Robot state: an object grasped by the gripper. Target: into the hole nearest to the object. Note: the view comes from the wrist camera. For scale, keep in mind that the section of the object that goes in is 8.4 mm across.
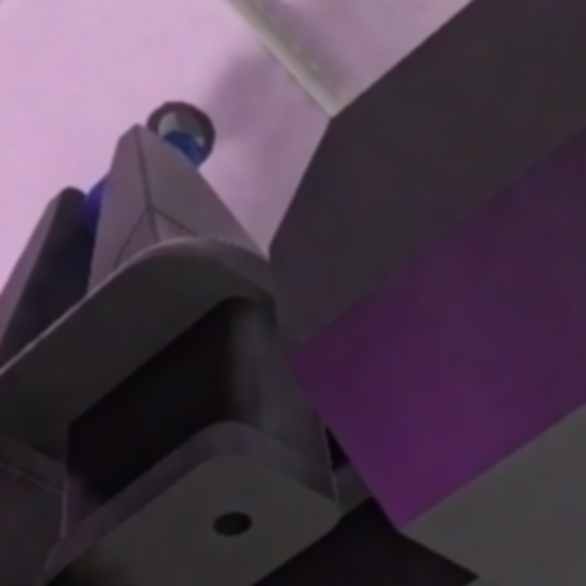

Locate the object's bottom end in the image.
(179, 152)
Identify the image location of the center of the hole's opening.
(180, 135)
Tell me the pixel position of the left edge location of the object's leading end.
(156, 150)
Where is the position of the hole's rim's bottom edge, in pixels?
(180, 158)
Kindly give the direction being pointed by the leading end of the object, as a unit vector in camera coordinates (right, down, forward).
[0.21, -0.27, 0.94]
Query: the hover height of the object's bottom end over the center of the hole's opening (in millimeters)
9
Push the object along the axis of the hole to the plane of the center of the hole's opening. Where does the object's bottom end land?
(195, 134)
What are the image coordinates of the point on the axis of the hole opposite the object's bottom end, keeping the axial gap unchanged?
(163, 153)
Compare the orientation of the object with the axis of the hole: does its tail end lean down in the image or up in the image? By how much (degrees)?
1° up
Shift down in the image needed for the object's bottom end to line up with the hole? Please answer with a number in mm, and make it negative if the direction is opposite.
0
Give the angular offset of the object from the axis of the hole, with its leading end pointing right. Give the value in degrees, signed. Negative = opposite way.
-1
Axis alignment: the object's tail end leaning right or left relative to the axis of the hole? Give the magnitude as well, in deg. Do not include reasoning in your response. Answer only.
1° right
